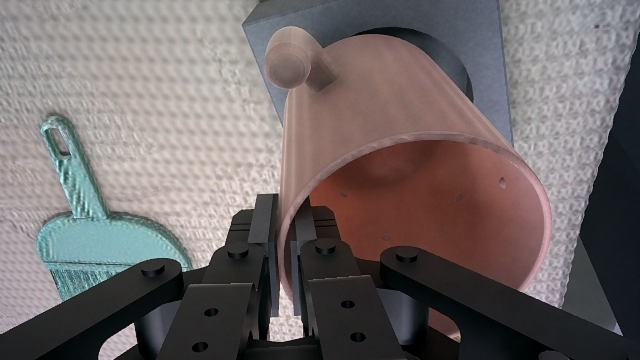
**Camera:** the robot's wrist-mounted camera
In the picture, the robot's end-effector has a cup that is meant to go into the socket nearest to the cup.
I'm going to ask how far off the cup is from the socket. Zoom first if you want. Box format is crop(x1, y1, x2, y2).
crop(210, 0, 550, 340)
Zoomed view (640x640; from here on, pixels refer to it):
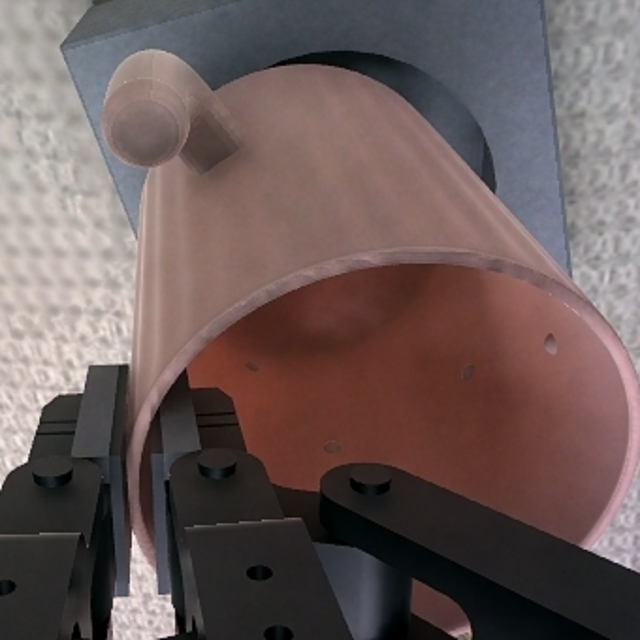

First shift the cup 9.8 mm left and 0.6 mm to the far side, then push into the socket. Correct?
No. That move goes the wrong way. Swing the cup's tail end 11° left and 4° to the far side, pivoting on its leading end. Shift the cup 9.8 mm right and 0.6 mm to the far side. Then guide it straight in.

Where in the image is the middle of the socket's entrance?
(335, 204)

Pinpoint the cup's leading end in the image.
(293, 217)

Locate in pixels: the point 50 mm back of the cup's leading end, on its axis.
(330, 324)

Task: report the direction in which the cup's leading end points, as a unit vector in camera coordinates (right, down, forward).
[-0.06, -0.53, 0.85]

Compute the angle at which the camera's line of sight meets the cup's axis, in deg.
26°

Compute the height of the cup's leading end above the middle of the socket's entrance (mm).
8.9 mm

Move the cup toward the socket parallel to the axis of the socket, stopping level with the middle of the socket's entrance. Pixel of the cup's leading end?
(295, 200)

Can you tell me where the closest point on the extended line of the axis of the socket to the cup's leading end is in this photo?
(334, 222)

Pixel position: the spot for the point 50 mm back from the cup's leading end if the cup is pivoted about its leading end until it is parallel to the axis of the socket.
(280, 339)

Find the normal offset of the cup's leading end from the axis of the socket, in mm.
9.8 mm
